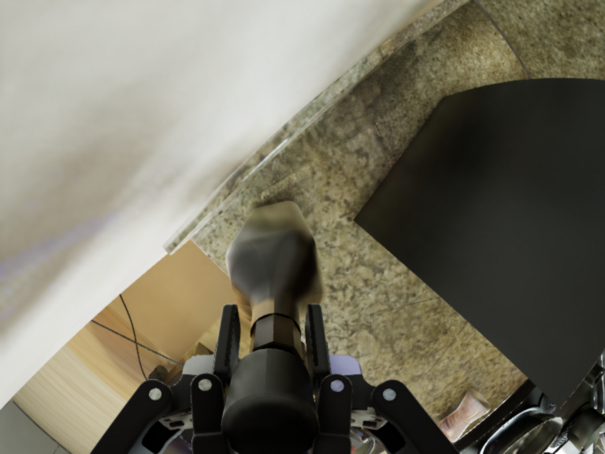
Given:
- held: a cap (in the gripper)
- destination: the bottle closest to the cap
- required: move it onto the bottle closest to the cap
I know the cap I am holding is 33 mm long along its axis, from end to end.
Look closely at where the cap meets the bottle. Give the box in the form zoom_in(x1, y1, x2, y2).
zoom_in(180, 270, 360, 450)
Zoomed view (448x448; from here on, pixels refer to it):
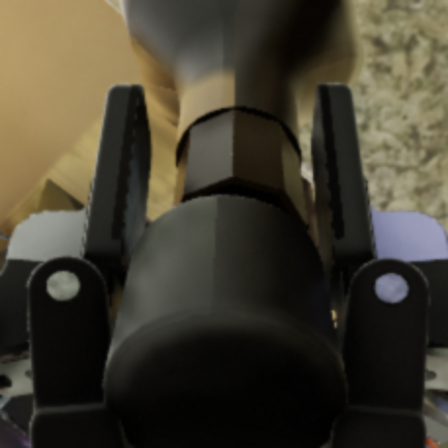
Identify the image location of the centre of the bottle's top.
[237, 232]
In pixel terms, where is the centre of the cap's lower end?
[226, 273]
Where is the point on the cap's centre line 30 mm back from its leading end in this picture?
[225, 394]
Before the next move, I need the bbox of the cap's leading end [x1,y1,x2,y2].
[131, 191, 321, 345]
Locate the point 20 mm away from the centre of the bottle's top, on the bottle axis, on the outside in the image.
[237, 305]
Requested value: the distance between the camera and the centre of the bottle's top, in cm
14.1 cm
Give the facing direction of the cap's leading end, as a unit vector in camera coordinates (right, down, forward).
[-0.09, -0.06, 0.99]
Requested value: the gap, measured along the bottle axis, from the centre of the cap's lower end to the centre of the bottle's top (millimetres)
16.4 mm
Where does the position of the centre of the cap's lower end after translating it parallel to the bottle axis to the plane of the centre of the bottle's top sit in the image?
[228, 215]
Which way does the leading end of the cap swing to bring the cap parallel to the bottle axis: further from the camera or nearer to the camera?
nearer
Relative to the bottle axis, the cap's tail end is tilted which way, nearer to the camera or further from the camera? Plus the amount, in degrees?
nearer, 8°
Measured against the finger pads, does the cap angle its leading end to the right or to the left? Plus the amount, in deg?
0°
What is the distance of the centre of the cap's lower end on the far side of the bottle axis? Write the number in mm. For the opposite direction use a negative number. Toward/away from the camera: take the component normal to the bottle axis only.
-4.0
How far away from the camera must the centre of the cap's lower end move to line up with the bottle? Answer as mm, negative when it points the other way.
4.0
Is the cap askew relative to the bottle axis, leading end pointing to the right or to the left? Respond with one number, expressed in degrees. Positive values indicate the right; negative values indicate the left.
0
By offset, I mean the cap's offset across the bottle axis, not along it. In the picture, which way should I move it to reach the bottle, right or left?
right
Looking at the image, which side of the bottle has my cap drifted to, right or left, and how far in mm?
Left, 1.8 mm
